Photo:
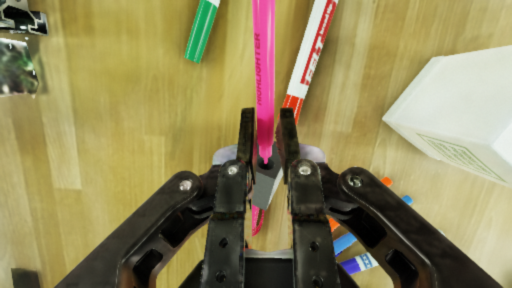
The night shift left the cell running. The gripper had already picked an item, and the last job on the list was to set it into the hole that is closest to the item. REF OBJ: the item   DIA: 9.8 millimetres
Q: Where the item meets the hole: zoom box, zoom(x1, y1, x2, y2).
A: zoom(200, 110, 300, 210)
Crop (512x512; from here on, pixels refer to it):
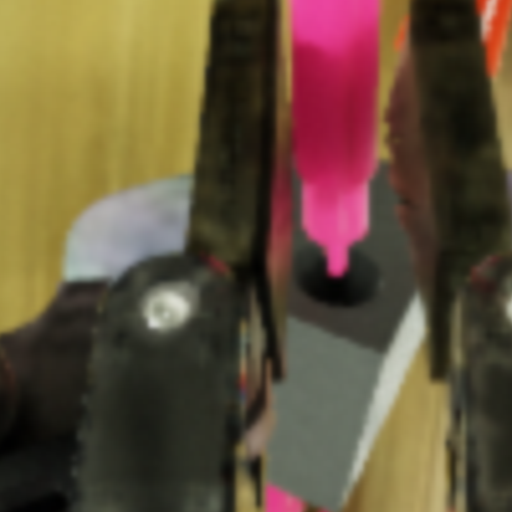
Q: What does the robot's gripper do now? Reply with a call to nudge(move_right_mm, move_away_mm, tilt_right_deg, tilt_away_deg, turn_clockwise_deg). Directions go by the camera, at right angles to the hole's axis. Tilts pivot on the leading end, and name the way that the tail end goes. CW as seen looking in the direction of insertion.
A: nudge(0.0, 2.4, 9, 8, 0)
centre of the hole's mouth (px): [336, 273]
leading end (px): [336, 272]
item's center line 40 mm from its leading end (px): [333, 25]
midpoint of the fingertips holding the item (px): [334, 52]
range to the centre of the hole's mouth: 15.0 cm
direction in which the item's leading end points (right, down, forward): [0.04, 0.72, 0.69]
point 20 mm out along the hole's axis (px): [364, 155]
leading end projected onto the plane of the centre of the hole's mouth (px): [333, 285]
